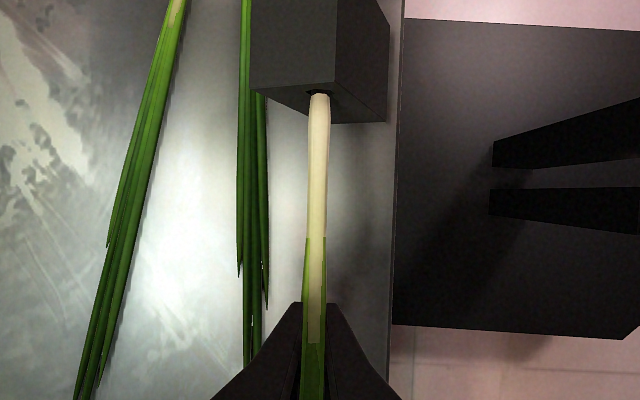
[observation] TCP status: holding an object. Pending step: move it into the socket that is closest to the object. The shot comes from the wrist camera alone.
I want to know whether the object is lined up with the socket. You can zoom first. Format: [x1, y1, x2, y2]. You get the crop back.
[280, 50, 380, 150]
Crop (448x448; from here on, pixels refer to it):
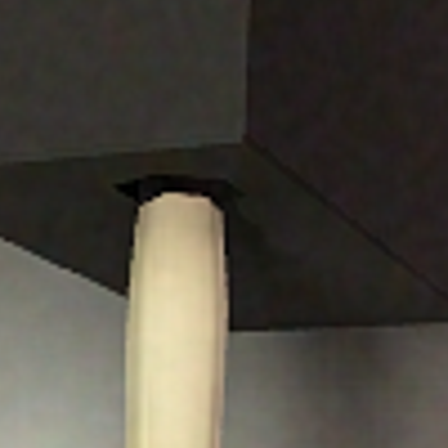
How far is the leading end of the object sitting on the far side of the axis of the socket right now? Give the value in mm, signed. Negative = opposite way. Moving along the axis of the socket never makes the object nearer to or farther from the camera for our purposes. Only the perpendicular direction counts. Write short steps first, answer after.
Leading end at (181, 194), socket at (180, 191)
Gap along the axis ≈ 0.2 mm
Pushed straight in, it lands at (181, 191)
Its miss has a component of 0.2 px nearer to the camera
Scale that way ≈ 3.7 px/mm
Offset = 0.2 / 3.7 = 0.1 mm
Answer: -0.1
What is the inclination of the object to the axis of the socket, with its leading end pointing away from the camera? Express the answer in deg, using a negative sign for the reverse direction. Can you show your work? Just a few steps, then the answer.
If it were straight, the object would be seen about 75° from end-on
It's seen about 64° from end-on
Its rear end leans 75 - 64 = 11° nearer to the camera, so its leading end points further from the camera
Answer: +11
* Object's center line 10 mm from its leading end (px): (177, 326)
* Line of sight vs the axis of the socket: 75 degrees
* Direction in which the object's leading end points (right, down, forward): [0.03, -0.99, 0.17]
